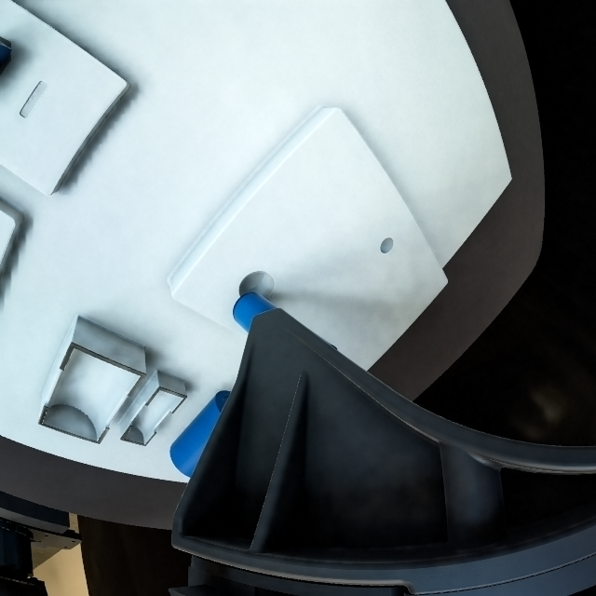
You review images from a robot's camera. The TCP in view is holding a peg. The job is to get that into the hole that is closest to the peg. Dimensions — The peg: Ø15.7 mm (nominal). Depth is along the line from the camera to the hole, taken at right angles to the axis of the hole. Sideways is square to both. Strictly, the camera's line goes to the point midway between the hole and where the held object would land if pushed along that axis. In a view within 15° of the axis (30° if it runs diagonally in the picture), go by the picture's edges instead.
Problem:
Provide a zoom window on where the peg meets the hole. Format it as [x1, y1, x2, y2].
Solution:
[180, 240, 290, 350]
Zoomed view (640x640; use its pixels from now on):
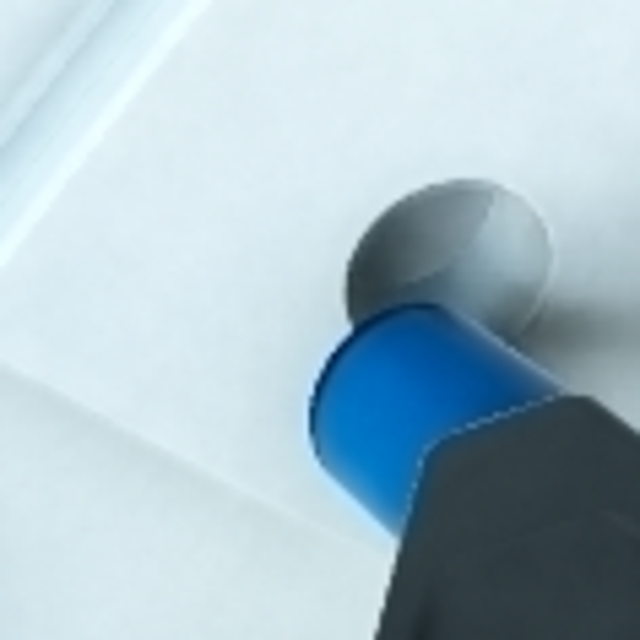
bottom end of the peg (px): (400, 399)
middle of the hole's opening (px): (450, 278)
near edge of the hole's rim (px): (406, 197)
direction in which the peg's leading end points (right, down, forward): [-0.59, -0.35, 0.72]
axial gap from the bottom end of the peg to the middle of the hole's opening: 8 mm
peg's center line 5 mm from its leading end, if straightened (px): (421, 437)
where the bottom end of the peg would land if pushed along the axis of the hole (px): (372, 346)
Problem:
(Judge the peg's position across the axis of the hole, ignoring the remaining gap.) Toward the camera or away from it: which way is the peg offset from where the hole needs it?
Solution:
Away
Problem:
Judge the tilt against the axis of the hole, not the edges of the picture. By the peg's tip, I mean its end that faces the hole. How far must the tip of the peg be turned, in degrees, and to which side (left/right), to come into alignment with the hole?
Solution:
14 degrees, right
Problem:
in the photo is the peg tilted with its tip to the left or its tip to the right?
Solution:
left
